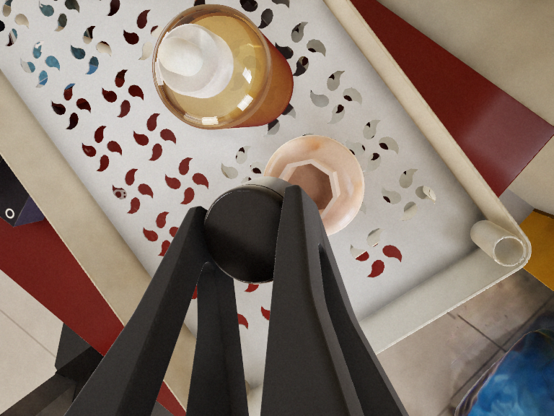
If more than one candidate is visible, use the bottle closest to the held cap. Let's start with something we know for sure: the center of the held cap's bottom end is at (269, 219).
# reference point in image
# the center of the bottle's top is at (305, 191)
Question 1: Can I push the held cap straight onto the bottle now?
Not yet. Swing the held cap's back end 7° right and 7° up in the image, pivoting on its leading end. Shift the held cap 8.1 mm right and 6.8 mm up in the image. Then guide it straight on.
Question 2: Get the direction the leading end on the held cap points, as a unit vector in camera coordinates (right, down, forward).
[0.32, -0.24, 0.92]
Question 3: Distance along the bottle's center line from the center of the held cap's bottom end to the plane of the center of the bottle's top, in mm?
Can't tell exactly from nearly end-on: probably 16 to 32 mm. A look from the side would help.
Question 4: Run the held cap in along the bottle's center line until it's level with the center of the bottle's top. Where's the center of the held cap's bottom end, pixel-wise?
(281, 210)
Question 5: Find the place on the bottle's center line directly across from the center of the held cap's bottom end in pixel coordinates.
(296, 197)
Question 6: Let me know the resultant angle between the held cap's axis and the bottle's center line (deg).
10°
